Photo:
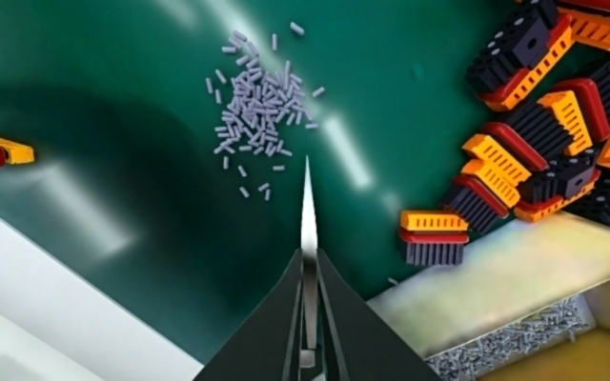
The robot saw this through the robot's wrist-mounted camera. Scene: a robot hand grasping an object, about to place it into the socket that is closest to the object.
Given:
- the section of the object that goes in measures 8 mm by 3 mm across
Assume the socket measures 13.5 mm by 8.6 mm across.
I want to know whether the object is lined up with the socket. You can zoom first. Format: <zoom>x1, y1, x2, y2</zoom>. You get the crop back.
<zoom>260, 281, 360, 381</zoom>
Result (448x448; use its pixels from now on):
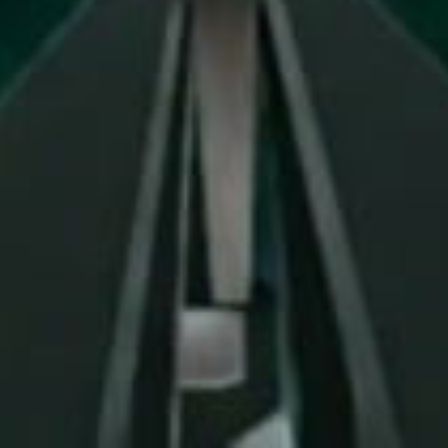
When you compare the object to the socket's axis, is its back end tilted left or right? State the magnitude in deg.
right, 4°
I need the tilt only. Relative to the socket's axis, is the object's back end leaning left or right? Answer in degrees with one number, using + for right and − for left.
4
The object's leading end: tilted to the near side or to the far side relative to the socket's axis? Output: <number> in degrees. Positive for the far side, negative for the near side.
-5
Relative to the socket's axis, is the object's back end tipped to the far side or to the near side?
far side
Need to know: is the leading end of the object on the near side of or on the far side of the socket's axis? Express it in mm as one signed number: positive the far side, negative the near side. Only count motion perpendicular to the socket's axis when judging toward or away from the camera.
2.9
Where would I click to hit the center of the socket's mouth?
[189, 345]
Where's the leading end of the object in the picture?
[231, 297]
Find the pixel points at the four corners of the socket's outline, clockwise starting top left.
[144, 312], [237, 311], [236, 381], [138, 382]
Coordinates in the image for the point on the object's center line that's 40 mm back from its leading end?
[225, 53]
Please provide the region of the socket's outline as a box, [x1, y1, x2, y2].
[138, 311, 237, 382]
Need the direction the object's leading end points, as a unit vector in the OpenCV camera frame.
[0.03, 0.98, 0.18]
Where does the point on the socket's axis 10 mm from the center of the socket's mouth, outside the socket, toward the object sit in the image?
[182, 293]
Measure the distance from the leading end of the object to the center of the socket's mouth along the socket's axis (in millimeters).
3.3 mm
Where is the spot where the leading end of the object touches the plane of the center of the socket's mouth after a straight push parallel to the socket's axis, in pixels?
[232, 314]
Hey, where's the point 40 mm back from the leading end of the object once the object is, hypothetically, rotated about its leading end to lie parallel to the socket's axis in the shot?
[206, 74]
